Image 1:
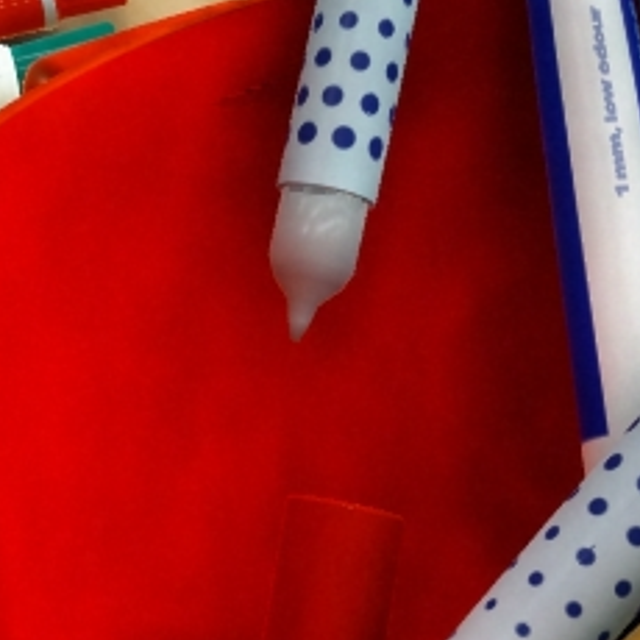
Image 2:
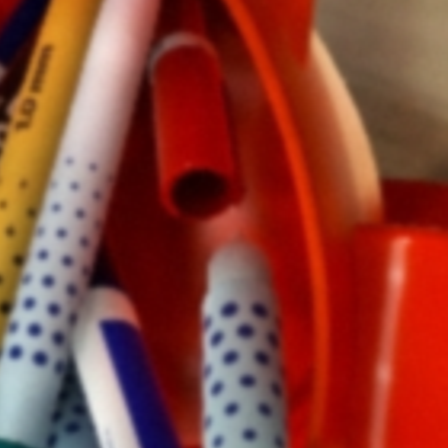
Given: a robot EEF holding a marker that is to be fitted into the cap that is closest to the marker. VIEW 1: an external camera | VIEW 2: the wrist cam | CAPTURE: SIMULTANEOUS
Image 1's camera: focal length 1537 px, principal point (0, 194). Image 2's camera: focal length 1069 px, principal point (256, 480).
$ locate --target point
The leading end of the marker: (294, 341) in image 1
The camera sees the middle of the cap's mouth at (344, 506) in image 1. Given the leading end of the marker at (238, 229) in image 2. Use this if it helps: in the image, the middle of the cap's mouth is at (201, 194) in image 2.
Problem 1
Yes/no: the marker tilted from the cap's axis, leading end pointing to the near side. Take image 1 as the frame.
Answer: no
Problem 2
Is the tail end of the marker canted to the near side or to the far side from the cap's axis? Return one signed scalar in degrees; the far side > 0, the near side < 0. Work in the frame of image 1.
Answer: -3.9
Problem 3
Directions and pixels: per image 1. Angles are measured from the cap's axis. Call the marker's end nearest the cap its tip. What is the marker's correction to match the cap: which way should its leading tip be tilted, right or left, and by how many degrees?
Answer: Right, 2.2 degrees
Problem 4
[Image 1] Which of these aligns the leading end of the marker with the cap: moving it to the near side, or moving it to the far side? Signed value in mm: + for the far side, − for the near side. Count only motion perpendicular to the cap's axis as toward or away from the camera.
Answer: 0
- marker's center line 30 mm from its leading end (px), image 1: (355, 57)
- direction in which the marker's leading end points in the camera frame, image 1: [-0.24, 0.96, -0.16]
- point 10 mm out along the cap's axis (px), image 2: (206, 239)
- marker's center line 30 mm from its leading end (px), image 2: (244, 394)
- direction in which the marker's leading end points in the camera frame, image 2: [-0.03, -0.81, 0.59]
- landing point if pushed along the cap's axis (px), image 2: (228, 159)
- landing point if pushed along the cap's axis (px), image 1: (268, 491)
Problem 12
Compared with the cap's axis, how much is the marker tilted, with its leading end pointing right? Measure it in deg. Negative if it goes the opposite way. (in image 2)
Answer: 4.4
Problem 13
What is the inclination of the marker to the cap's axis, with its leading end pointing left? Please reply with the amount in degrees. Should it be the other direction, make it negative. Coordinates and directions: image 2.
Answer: -4.4
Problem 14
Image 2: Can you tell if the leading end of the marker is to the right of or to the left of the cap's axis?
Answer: right
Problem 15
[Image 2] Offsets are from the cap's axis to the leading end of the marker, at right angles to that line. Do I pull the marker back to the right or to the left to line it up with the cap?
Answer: left
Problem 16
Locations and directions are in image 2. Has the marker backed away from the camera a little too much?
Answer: No
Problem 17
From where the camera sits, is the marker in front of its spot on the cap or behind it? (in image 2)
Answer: in front
